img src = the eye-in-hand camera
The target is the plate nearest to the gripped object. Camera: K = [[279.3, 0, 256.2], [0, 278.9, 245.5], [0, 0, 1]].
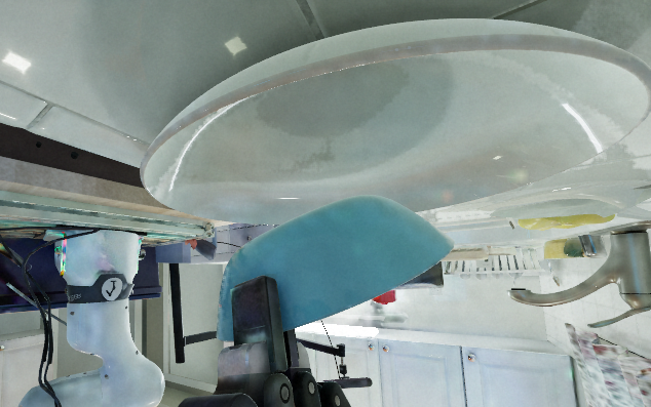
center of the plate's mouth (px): (339, 192)
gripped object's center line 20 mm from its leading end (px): (308, 250)
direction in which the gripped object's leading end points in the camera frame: [-0.40, -0.91, 0.07]
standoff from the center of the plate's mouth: 14 mm
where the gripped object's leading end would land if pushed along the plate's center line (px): (294, 200)
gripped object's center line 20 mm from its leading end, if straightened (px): (296, 252)
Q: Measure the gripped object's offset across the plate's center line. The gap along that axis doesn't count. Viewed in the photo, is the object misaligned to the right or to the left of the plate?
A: Left
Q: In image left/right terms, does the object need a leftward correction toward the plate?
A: No
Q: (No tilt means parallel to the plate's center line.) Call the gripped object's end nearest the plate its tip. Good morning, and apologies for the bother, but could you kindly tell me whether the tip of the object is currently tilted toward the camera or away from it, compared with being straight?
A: Toward
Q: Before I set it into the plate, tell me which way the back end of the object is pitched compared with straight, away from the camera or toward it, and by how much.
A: Away from the camera by 6°
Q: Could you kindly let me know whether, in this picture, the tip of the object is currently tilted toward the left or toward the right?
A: The tip is tilted toward the left.
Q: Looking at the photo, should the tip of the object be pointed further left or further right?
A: It should be pointed further right.
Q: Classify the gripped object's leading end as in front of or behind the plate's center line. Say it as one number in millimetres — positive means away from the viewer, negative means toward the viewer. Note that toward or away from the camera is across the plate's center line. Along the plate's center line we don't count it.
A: 9
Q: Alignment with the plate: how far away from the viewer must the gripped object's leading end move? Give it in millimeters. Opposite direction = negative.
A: -9
